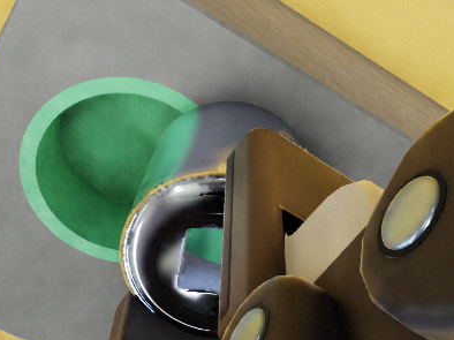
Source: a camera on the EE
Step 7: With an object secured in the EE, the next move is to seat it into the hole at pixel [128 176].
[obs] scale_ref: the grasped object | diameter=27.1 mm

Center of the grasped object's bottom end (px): [232, 173]
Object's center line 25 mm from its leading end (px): [219, 254]
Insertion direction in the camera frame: [-0.06, -0.46, 0.88]
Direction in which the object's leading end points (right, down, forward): [-0.02, -0.44, 0.90]

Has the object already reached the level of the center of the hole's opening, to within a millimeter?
Yes
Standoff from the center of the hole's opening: 0.9 mm
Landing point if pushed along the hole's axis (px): [232, 171]
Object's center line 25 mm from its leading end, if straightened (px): [227, 257]

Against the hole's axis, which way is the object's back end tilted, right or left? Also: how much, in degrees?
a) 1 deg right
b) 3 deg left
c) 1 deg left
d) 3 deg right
b

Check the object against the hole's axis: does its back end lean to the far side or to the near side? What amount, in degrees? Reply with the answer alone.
Near side, 1 deg

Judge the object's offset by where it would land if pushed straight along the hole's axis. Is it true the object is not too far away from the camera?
Yes
